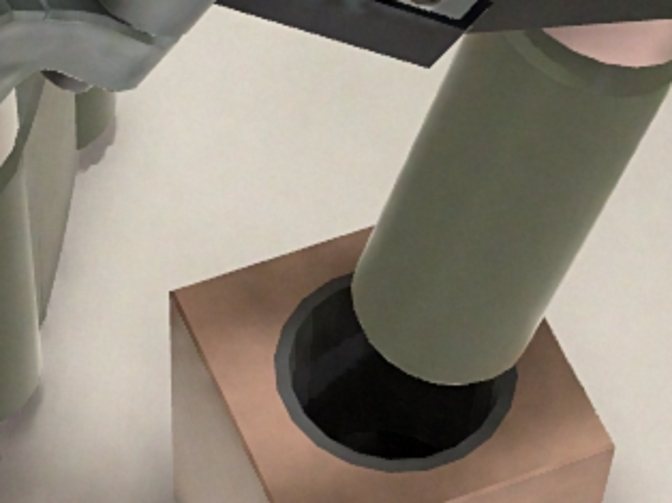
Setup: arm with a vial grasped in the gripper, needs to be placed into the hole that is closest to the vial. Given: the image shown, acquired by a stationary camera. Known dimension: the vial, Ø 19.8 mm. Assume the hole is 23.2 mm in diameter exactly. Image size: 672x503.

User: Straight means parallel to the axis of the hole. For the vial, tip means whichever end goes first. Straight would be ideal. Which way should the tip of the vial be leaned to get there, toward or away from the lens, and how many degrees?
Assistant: Away from the lens, 8°
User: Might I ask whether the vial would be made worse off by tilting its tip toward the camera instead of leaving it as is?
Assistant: Yes
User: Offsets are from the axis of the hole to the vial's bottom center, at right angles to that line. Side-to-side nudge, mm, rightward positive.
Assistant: -4 mm
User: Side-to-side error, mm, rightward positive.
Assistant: 4 mm
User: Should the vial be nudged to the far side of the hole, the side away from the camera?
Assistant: No
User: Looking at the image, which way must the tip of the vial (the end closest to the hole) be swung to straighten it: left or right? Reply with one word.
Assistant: right
